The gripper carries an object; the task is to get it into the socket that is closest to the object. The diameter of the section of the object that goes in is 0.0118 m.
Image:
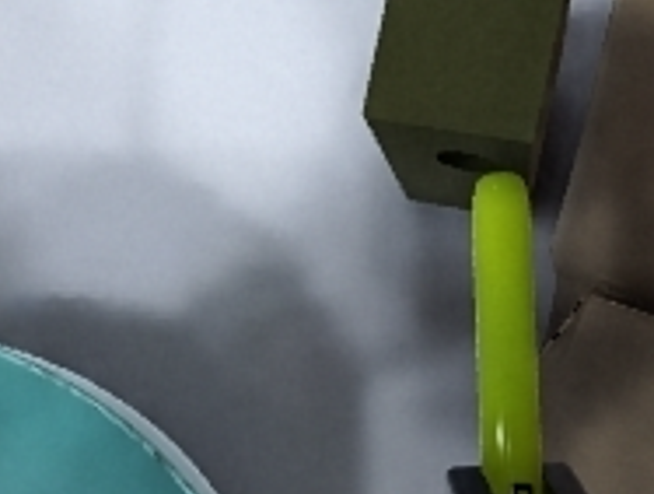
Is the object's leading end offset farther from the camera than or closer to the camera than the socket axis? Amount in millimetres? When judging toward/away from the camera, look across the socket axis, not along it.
Can't tell exactly from this view: somewhere between 11 mm closer and 1 mm farther. I'd look again from closer, or from another side.

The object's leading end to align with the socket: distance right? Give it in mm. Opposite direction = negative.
-7

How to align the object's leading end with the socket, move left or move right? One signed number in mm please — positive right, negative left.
-7

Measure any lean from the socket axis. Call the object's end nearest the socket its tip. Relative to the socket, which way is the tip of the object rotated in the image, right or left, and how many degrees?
Left, 15 degrees

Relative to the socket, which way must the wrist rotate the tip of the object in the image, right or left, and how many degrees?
Right, 15 degrees
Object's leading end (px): [499, 176]
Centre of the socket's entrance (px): [467, 162]
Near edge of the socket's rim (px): [468, 153]
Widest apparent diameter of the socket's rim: 66 px
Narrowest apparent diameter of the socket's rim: 18 px
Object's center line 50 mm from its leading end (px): [510, 423]
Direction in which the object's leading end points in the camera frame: [-0.05, -1.00, 0.00]
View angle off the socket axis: 75°
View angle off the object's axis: 76°
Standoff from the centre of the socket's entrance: 4 mm
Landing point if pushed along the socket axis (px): [503, 158]
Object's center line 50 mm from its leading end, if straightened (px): [447, 417]
